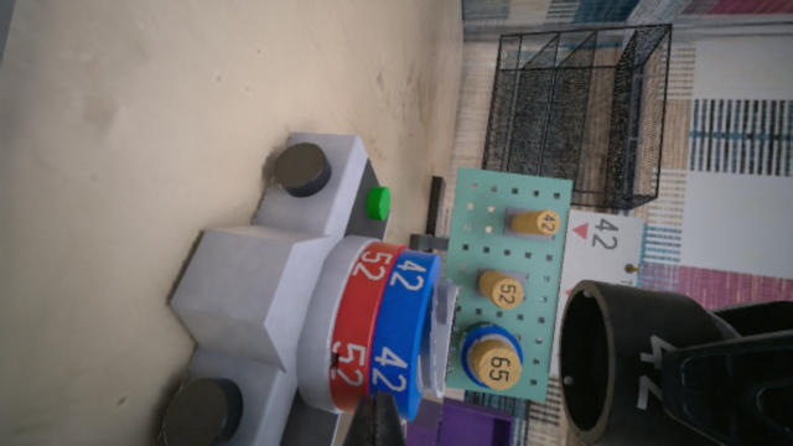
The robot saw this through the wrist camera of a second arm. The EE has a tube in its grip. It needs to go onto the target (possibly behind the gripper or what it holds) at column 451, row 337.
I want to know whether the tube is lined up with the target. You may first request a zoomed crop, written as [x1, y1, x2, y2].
[380, 116, 710, 446]
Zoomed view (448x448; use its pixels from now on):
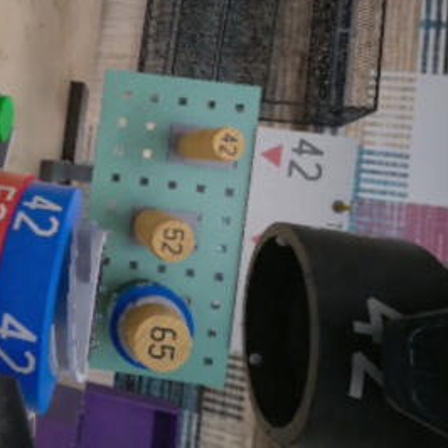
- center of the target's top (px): (96, 300)
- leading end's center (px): (270, 324)
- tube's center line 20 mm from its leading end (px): (365, 343)
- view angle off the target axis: 88 degrees
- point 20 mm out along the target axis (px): (172, 316)
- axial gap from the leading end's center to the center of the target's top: 41.9 mm
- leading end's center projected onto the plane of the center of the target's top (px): (97, 289)
